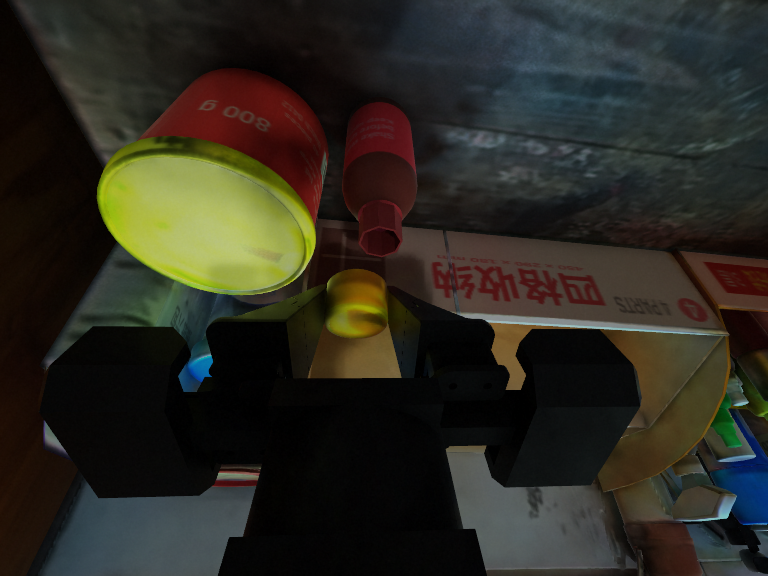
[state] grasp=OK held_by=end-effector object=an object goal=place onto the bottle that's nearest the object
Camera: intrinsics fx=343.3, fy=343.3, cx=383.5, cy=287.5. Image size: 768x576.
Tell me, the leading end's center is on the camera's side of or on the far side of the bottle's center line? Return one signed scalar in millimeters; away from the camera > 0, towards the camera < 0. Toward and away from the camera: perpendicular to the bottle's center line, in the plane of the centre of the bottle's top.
-3.1
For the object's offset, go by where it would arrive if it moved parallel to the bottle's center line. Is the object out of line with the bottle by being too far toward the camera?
Yes
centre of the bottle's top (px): [380, 242]
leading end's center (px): [357, 285]
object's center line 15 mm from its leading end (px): [356, 307]
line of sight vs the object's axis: 53 degrees
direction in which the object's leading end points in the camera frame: [-0.02, -0.80, 0.60]
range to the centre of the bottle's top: 22.5 cm
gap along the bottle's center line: 37.8 mm
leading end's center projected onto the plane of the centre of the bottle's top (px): [359, 238]
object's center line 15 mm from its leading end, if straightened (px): [356, 307]
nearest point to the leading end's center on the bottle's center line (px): [380, 289]
